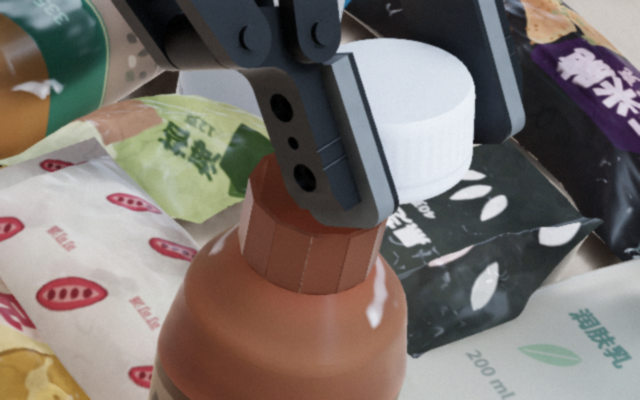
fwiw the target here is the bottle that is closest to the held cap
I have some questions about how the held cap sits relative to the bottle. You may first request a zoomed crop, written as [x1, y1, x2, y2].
[190, 30, 560, 400]
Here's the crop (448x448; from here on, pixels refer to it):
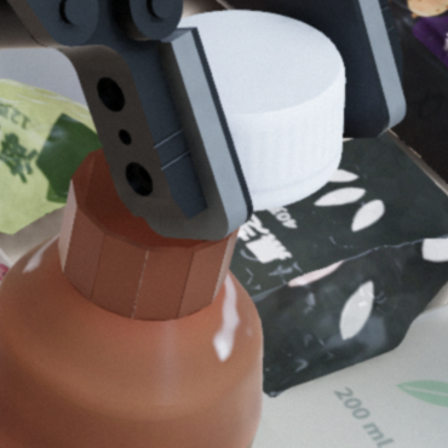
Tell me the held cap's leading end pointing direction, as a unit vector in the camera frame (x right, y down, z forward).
[0.00, 0.82, 0.57]
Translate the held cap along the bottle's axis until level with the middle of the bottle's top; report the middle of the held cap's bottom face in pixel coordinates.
(225,201)
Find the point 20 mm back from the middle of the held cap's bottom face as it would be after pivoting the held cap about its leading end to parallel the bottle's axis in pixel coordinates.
(259,71)
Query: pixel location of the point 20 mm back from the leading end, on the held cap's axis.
(239,63)
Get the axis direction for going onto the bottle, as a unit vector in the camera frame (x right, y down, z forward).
[-0.18, 0.75, 0.63]
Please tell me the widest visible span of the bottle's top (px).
174 px
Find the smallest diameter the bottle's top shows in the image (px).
107 px
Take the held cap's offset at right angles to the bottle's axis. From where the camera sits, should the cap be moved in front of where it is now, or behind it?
in front
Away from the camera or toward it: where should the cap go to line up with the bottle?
Toward it
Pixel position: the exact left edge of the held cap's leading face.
(135,147)
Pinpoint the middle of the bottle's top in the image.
(157,195)
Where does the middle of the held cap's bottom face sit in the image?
(237,156)
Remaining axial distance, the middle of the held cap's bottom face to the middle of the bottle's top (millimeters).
11 mm
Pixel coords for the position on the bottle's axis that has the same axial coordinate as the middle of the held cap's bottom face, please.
(168,149)
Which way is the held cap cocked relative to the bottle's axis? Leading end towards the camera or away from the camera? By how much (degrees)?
towards, 4°
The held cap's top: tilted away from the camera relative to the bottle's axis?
yes
